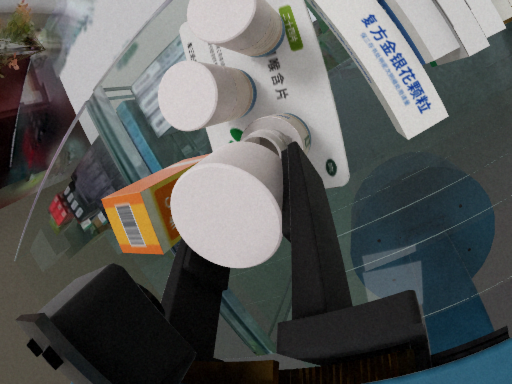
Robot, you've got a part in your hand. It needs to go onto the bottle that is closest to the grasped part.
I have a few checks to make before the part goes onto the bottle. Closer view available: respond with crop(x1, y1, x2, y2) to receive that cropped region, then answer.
crop(180, 110, 330, 260)
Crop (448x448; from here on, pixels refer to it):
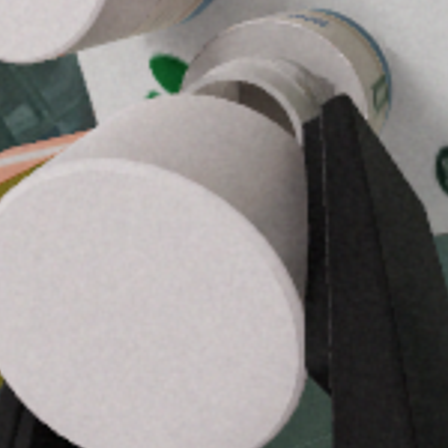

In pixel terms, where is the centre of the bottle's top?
(233, 145)

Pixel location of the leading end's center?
(198, 236)

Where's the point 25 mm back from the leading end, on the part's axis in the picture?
(130, 329)

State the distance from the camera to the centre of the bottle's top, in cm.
13.9 cm

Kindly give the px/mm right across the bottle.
5.4

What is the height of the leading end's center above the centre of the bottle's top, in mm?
33.6 mm

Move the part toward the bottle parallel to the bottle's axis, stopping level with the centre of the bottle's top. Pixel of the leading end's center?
(266, 171)

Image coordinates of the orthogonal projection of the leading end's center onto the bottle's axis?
(155, 202)

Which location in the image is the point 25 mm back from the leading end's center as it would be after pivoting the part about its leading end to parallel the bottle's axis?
(117, 312)

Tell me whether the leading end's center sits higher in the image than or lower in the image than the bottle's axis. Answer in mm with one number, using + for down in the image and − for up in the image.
4.3

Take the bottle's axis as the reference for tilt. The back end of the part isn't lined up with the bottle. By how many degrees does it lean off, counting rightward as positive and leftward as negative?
+3°

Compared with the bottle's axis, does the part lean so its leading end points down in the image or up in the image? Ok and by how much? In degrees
Up, 4°

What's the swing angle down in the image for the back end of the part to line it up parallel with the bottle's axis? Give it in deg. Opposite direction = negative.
-4
